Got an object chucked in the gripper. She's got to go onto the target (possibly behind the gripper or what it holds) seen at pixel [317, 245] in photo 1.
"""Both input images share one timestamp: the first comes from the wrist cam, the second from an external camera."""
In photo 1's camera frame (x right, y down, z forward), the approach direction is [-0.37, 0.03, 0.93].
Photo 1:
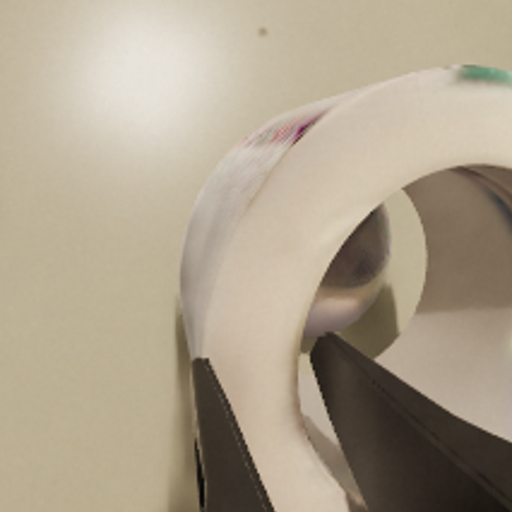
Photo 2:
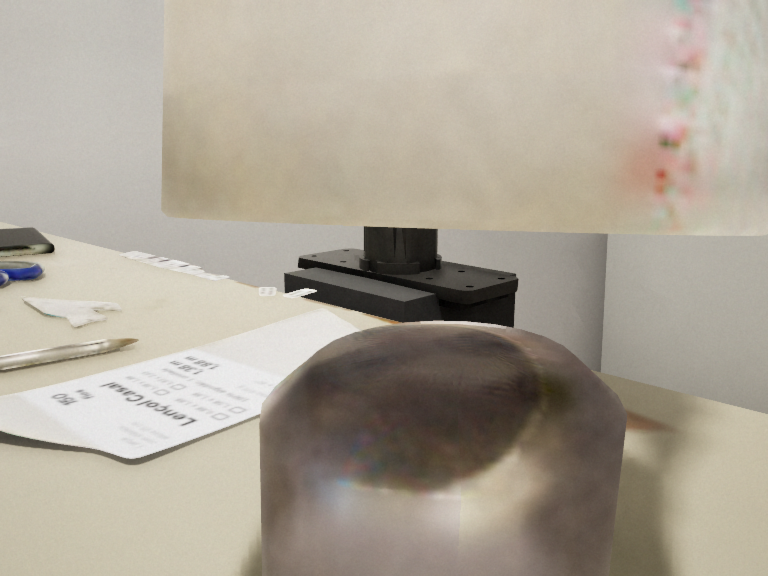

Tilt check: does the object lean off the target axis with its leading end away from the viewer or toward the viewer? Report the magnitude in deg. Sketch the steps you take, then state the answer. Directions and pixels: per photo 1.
Leading end at [334, 270]
50 mm back along its center line: [387, 302]
If it were straight, that would be at [385, 281]
The difference has a component of 5.2 px away from the viewer
At about 3.22 px/mm, that's 5.2 / 3.22 = 1.6 mm
Its tail end leans asin(1.6 / 50) = 2° that way, so its leading end points toward the viewer
Final answer: Toward, 2°
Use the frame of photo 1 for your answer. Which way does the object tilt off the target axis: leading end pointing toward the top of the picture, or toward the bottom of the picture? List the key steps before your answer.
Leading end at [334, 270]
50 mm back along its center line: [387, 302]
If it were straight, that would be at [385, 281]
The difference has a component of 20.8 px toward the bottom of the picture
At about 3.47 px/mm, that's 20.8 / 3.47 = 6.0 mm
Its tail end leans asin(6.0 / 50) = 7° that way, so its leading end points toward the top of the picture
Final answer: Up
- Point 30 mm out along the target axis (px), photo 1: [340, 247]
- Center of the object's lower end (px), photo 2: [461, 224]
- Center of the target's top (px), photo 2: [448, 345]
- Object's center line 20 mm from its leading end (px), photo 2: [466, 124]
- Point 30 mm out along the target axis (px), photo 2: [452, 195]
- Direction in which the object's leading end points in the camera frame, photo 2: [-0.03, 0.99, 0.10]
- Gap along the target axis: 23.4 mm
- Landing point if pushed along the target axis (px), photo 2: [458, 333]
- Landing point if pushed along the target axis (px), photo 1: [316, 267]
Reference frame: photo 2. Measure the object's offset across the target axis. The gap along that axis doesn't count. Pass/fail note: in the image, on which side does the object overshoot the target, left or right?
Right
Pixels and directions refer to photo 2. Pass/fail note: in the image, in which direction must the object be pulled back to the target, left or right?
Left
